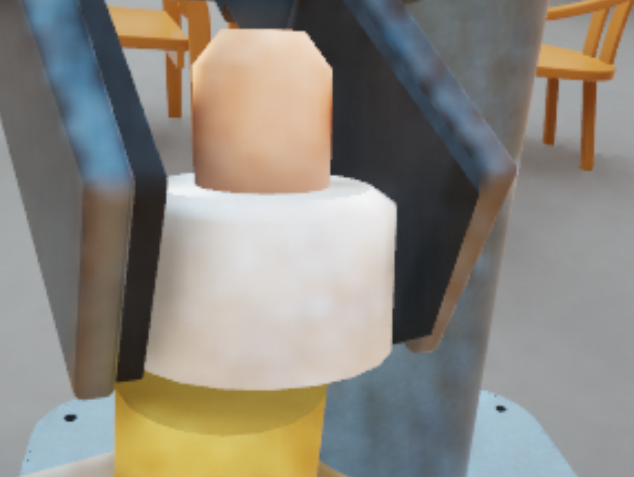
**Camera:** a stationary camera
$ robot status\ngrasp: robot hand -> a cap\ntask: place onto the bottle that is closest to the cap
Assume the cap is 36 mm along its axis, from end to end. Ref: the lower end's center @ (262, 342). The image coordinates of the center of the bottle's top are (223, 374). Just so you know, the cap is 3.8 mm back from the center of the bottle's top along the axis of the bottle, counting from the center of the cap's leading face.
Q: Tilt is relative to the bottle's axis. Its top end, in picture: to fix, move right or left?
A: right
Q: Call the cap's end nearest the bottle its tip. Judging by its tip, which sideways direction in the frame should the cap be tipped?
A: Left
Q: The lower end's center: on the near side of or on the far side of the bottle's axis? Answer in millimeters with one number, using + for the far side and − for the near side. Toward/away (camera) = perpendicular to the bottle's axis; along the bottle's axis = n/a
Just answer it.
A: 1.6
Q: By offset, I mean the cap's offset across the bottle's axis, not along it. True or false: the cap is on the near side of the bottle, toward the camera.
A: False
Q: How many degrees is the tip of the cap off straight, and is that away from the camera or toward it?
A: 10°, toward the camera
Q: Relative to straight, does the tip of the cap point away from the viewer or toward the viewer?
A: toward
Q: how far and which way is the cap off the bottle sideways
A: 4.3 mm right
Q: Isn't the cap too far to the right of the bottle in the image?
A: Yes
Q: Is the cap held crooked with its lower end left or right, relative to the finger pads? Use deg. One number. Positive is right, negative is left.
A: 0
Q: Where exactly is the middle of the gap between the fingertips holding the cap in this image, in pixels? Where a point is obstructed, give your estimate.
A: (297, 280)
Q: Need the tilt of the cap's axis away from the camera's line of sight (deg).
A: 72
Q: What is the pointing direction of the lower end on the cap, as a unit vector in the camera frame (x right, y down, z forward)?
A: [-0.03, 0.97, 0.22]
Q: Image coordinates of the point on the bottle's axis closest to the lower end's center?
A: (225, 346)
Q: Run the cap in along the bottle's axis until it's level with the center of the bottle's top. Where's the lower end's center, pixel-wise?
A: (260, 369)
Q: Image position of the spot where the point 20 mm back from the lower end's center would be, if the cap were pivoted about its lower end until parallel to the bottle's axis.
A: (275, 183)
